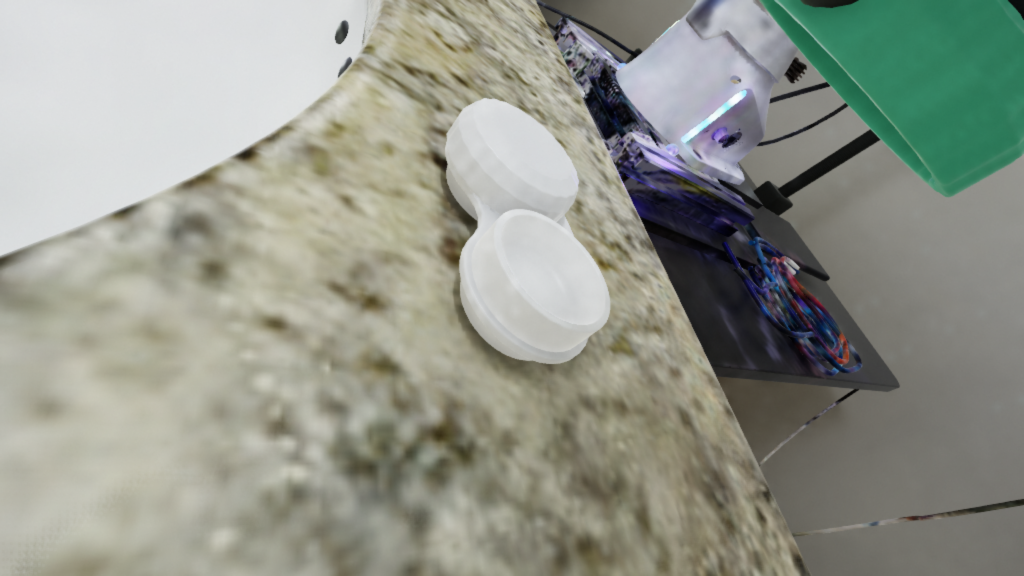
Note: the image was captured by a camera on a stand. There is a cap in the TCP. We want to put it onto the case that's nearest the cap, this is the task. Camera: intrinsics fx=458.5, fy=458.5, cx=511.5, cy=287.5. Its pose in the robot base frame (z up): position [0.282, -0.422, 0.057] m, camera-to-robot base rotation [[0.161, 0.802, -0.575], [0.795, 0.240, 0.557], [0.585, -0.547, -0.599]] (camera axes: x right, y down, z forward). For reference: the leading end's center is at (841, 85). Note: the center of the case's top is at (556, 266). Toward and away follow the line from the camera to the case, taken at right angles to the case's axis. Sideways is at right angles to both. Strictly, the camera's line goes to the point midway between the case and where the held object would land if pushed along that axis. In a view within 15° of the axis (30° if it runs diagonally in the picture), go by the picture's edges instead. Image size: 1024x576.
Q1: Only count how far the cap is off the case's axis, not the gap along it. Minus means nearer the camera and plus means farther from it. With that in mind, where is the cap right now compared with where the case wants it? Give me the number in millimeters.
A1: -5 mm
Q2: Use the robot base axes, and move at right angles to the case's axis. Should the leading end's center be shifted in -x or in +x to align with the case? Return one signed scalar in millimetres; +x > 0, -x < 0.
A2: -8
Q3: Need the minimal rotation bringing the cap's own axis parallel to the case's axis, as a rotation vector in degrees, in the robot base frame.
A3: [1, 0, 0]
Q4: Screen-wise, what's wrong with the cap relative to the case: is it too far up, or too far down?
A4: It's too far down on the screen.
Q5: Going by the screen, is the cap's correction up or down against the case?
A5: The correction is up on the screen.
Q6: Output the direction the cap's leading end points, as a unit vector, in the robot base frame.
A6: [-0.01, -0.02, -1.00]
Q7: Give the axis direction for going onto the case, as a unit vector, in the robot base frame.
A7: [0.00, 0.00, -1.00]
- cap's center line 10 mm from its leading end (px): (947, 3)
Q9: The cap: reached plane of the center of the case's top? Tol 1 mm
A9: no
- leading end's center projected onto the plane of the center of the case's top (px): (567, 304)
